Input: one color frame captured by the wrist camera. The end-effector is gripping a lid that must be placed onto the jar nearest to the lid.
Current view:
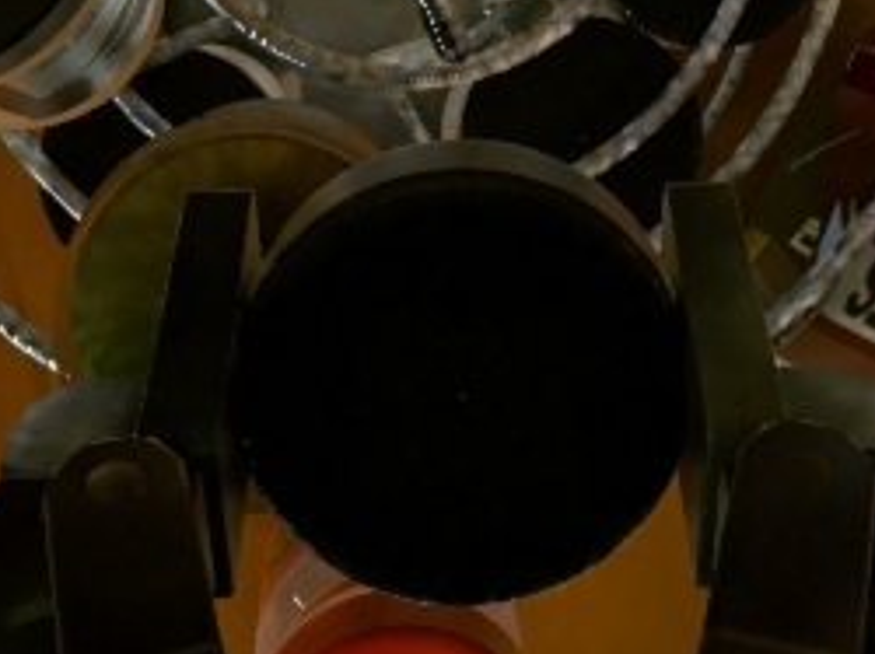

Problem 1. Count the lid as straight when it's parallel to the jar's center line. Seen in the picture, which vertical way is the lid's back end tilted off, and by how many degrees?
Down, 11°

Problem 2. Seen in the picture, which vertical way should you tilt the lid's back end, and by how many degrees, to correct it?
Up, 11°

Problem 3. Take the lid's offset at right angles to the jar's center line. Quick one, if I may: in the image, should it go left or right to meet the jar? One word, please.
left

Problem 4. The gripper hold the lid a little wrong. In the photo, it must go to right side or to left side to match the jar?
Left side

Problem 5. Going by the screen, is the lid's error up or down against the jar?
The error is down on the screen.

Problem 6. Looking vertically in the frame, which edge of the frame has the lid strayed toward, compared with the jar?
The bottom edge

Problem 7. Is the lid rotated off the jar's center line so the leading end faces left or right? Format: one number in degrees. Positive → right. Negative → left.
4

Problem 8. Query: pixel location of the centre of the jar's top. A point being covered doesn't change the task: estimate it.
(250, 306)

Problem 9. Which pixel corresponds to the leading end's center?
(462, 348)

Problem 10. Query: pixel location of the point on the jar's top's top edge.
(250, 138)

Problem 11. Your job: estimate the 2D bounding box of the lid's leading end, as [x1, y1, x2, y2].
[245, 137, 679, 551]

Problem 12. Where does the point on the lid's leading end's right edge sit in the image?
(679, 351)

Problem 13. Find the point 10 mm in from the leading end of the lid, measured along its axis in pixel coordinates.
(462, 385)

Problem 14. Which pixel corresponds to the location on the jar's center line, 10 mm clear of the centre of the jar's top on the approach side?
(246, 320)

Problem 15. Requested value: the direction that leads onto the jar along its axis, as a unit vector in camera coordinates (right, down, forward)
[-0.09, 0.02, 1.00]

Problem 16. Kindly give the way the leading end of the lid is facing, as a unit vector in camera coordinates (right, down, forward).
[-0.01, -0.17, 0.99]

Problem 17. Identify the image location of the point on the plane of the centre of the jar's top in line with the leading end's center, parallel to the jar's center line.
(450, 322)

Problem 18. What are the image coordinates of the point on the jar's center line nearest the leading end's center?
(243, 331)

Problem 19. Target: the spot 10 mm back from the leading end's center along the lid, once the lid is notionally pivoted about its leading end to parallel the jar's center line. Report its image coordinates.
(470, 366)
